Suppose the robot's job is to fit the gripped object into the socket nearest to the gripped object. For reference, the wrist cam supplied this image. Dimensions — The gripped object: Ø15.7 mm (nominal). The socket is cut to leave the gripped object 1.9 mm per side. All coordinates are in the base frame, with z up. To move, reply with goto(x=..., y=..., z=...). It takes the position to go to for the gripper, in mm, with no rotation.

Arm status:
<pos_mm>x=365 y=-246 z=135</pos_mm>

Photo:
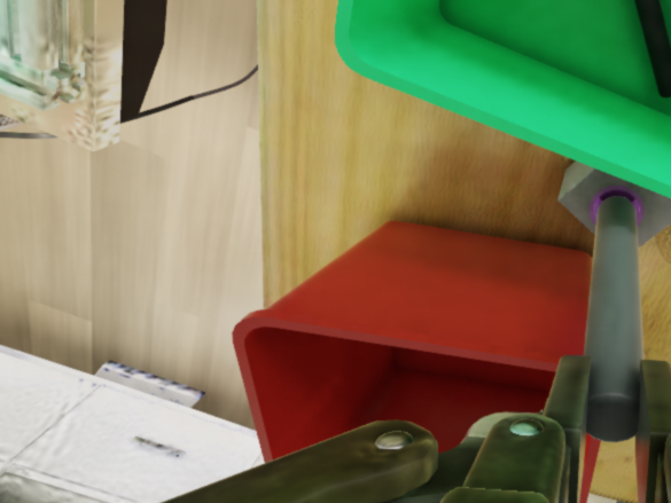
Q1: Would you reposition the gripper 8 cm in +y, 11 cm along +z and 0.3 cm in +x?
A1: goto(x=368, y=-166, z=245)

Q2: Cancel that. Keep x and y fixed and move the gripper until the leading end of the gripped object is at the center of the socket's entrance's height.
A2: goto(x=365, y=-246, z=127)
